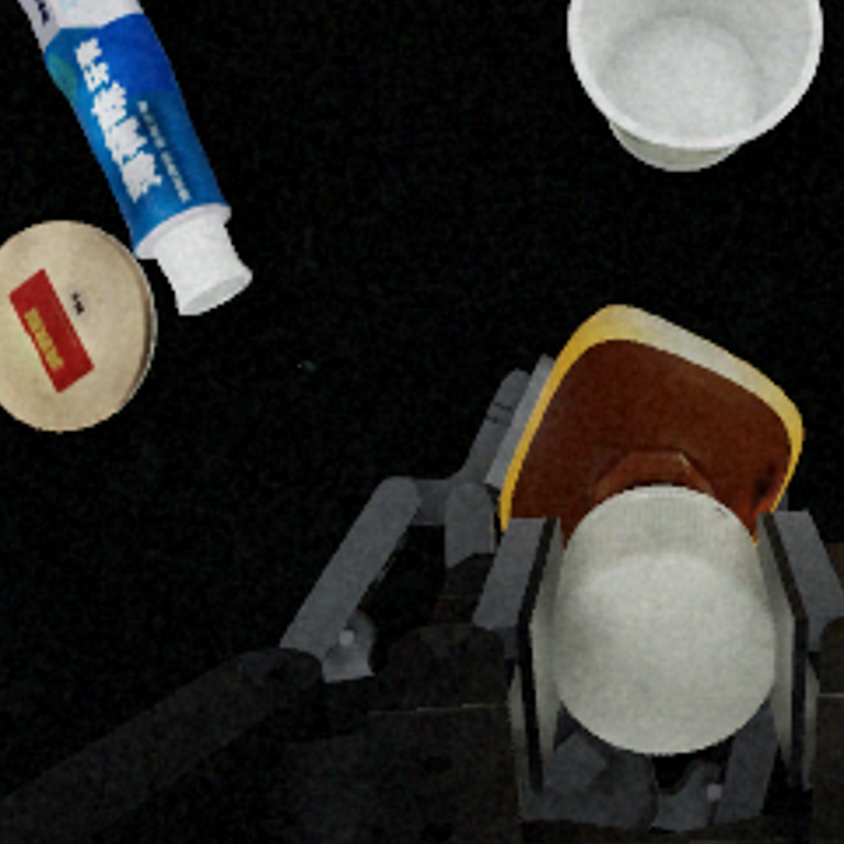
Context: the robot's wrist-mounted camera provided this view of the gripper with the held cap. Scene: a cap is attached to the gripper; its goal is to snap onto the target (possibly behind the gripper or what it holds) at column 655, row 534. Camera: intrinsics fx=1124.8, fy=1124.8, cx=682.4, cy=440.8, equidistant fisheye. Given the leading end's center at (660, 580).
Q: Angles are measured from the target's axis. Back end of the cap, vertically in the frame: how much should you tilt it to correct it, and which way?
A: 8.2°, up

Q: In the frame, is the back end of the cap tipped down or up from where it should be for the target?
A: down

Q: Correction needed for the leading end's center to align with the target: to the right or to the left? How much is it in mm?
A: Left, 0.2 mm

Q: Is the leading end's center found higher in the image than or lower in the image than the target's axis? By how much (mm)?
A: Higher, 0.2 mm
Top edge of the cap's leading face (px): (660, 485)
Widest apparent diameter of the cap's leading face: 200 px
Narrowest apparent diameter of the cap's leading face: 182 px
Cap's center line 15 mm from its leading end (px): (662, 625)
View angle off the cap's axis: 23.5 degrees
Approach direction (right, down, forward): [-0.04, -0.14, 0.99]

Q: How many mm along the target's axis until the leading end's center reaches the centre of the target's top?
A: Can't tell exactly when looking along the axis: about 19 to 39 mm. A side view would settle it.
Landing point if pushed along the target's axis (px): (657, 533)
